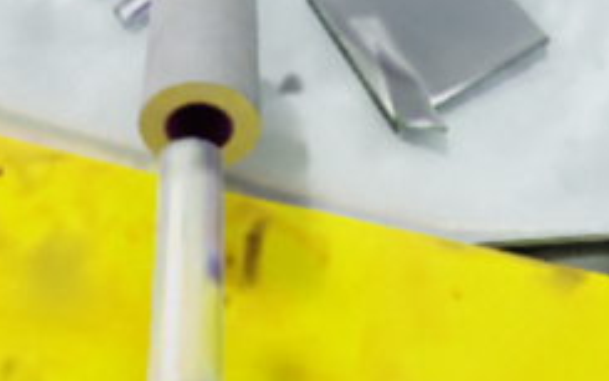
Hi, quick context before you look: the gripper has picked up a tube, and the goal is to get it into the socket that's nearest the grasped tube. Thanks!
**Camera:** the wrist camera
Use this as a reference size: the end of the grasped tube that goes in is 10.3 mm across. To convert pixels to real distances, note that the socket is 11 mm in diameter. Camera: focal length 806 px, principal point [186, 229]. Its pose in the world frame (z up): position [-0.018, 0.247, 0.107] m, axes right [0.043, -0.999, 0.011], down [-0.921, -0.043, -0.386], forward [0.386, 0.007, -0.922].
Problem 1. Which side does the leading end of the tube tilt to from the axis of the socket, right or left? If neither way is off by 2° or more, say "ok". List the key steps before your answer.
Leading end at [191, 151]
30 mm back along its center line: [186, 337]
If it were straight, that would be at [184, 310]
The difference has a component of 3.4 px right
At about 7.21 px/mm, that's 3.4 / 7.21 = 0.5 mm
Its tail end leans asin(0.5 / 30) = 1° that way, so its leading end points left
Answer: ok
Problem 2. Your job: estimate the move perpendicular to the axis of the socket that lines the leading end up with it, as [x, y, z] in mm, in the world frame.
[-1.5, -1.1, -4.7]
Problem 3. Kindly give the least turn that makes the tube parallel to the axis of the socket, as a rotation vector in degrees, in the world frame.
[0, 17, -1]
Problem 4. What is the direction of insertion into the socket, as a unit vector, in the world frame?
[0.96, 0.00, -0.30]
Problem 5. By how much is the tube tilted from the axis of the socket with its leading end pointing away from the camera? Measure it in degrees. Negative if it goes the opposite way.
-17
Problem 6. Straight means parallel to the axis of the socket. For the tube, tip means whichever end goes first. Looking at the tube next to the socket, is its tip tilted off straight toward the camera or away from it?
Its tip is tilted off toward the camera.
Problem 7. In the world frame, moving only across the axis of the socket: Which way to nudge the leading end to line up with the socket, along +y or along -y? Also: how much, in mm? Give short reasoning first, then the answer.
Move right ≈ 1.1 mm, along [0.00, -1.00, 0.00]
Move farther from the camera ≈ 5.0 mm, along [-0.30, 0.00, -0.96]
y: 1.1 × -1.0 + 5.0 × 0.0 = -1.1 mm
Answer: -y, 1.1 mm
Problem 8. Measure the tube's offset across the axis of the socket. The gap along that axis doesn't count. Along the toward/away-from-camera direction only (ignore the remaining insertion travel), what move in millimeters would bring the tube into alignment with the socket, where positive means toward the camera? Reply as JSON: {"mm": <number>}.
{"mm": -5.0}
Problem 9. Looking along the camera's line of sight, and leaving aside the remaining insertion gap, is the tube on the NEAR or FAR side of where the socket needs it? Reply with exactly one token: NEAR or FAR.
NEAR
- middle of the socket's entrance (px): [199, 128]
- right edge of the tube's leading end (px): [223, 152]
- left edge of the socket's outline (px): [166, 127]
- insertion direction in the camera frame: [0.04, -0.77, 0.64]
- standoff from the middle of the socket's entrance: 10.7 mm
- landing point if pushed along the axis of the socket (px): [193, 106]
